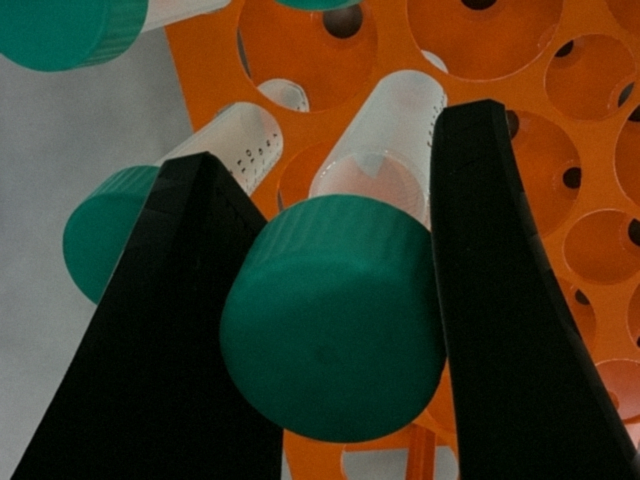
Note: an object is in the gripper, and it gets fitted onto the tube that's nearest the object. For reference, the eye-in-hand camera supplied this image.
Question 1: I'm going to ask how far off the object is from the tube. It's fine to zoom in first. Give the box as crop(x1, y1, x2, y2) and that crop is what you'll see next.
crop(160, 130, 500, 470)
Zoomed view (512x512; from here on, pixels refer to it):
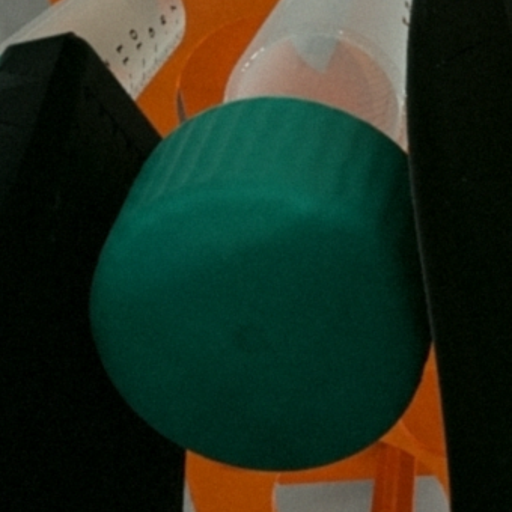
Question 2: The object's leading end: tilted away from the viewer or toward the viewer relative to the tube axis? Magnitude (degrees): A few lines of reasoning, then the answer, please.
If it were straight, the object would be seen about 28° from end-on
It's seen about 31° from end-on
Its tail end leans 31 - 28 = 3° away from the viewer, so its leading end points toward the viewer
Answer: Toward, 3°
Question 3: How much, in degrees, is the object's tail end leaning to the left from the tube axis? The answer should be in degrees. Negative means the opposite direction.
1
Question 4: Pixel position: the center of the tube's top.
(316, 116)
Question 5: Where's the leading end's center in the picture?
(284, 244)
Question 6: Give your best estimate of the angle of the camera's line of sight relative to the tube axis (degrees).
21°
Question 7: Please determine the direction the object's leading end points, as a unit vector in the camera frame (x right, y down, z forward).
[0.21, -0.43, 0.88]
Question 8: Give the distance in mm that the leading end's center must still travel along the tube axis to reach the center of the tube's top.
24.2 mm
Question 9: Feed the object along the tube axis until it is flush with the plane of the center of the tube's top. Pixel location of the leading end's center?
(326, 119)
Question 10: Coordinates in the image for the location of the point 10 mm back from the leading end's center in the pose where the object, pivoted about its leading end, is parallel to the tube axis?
(259, 321)
